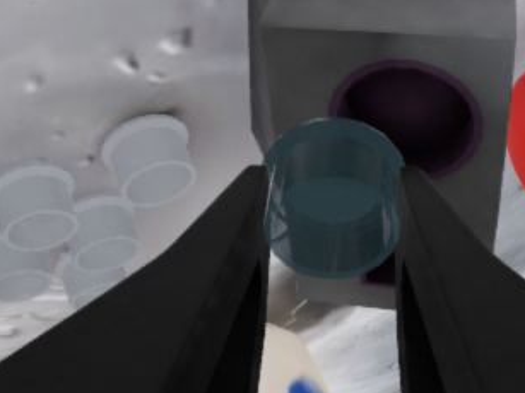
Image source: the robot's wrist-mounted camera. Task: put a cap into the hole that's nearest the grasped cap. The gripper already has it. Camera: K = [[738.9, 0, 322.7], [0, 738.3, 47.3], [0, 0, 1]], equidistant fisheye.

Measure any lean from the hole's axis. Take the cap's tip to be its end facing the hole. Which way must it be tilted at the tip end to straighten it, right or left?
right
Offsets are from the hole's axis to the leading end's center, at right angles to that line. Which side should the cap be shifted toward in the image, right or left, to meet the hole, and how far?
Right, 9 mm
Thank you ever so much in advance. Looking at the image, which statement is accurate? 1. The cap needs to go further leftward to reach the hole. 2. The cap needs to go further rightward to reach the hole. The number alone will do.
2
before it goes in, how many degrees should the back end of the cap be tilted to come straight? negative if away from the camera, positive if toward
-9°
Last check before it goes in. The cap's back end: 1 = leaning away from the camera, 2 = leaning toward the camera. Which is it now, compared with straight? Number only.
2
